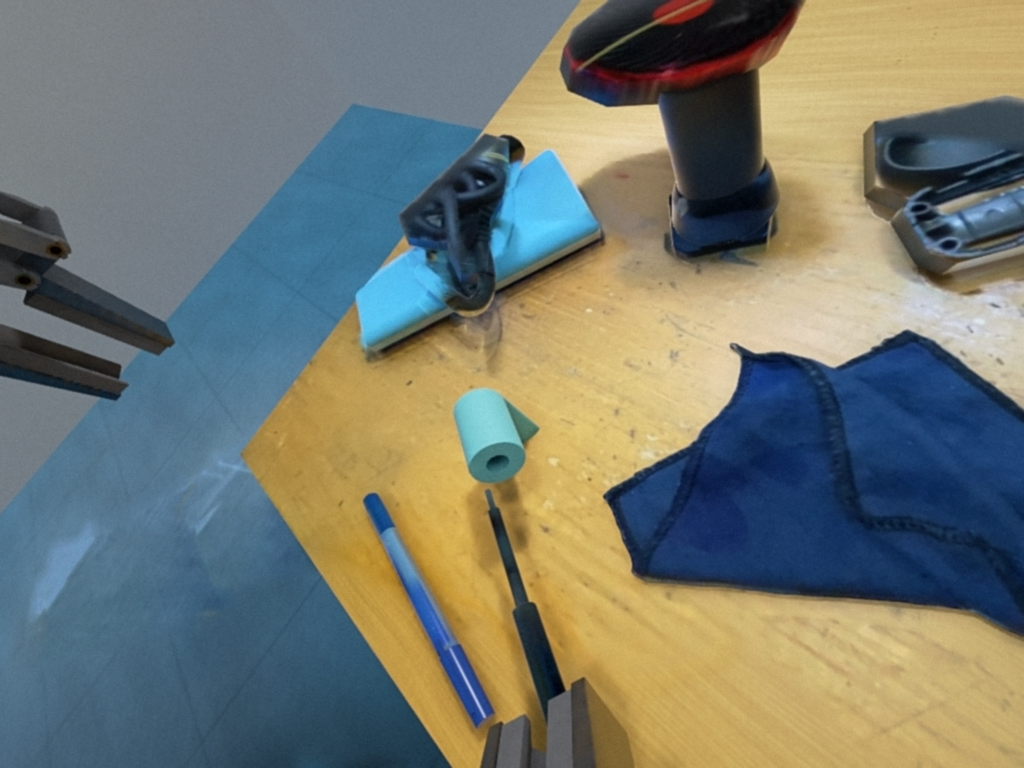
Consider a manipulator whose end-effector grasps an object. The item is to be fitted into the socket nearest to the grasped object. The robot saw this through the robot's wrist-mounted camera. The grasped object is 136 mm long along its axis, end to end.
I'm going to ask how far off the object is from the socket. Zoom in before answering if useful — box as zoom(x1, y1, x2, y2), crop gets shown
zoom(450, 400, 580, 530)
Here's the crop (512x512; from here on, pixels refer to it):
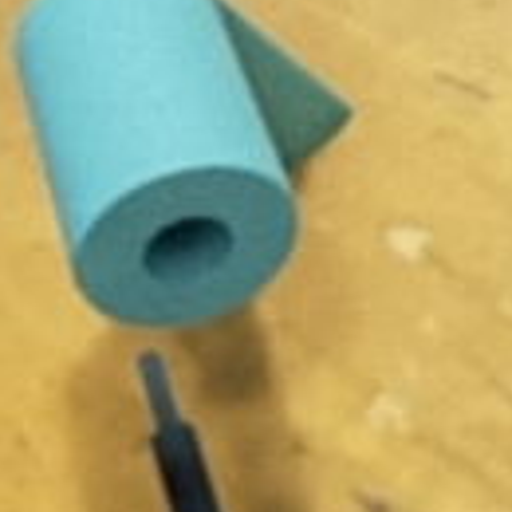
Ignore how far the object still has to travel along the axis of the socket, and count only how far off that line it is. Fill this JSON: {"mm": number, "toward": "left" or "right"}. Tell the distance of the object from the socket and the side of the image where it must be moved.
{"mm": 7, "toward": "right"}
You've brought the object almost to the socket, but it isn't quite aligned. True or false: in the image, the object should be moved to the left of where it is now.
False
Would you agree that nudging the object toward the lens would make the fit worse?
No
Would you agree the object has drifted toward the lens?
No
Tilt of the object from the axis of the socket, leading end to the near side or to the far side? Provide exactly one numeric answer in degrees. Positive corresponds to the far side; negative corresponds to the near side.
-5
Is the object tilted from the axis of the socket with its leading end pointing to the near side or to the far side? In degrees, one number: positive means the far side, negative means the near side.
-5
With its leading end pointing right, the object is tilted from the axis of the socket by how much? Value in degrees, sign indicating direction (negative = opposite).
-1
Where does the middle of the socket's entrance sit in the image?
(188, 249)
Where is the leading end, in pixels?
(147, 358)
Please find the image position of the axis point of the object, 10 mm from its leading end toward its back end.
(175, 443)
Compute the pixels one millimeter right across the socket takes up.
10.1
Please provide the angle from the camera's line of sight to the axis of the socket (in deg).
50°
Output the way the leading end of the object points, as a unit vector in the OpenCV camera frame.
[-0.30, -0.66, 0.69]
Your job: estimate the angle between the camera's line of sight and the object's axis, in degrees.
58°
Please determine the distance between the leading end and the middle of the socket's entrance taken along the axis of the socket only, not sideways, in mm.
4 mm
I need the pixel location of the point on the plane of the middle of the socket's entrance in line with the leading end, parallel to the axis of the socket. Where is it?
(138, 327)
